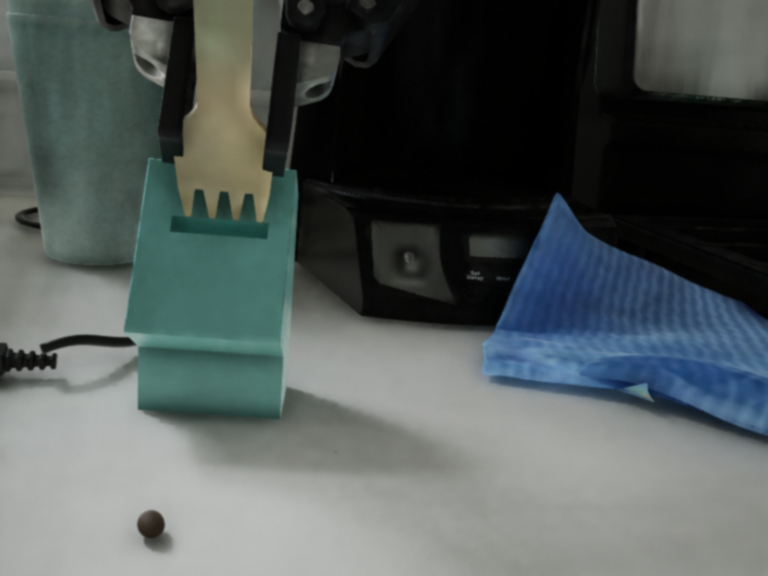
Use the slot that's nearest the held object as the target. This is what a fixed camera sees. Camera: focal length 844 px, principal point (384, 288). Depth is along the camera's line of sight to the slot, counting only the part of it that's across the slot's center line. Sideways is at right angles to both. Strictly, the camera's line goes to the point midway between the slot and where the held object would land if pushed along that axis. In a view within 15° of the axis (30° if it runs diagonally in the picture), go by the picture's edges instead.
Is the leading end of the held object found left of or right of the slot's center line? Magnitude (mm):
Right, 2.6 mm

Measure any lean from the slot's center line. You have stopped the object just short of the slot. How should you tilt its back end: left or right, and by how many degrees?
Left, 11°

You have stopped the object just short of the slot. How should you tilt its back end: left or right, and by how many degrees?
Left, 11°

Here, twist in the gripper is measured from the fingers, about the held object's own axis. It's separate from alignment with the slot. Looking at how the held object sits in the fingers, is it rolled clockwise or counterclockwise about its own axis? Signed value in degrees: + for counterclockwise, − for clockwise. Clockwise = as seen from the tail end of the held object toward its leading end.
+1

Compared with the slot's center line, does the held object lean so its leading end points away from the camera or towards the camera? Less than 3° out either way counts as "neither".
Towards

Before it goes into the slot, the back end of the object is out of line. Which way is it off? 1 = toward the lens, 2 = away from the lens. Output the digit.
2

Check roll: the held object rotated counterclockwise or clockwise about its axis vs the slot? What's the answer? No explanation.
Counterclockwise

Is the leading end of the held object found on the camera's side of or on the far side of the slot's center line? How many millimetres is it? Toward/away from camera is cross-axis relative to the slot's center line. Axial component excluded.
Far side, 1.2 mm
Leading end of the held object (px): (224, 216)
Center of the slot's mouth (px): (219, 227)
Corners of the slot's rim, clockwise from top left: (171, 215), (268, 223), (267, 239), (169, 231)
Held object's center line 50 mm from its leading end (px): (224, 105)
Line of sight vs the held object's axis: 37°
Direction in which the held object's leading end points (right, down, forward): [-0.16, 0.54, 0.83]
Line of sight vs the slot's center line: 21°
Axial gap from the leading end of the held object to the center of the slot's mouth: 5.0 mm
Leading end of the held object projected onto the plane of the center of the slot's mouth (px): (226, 221)
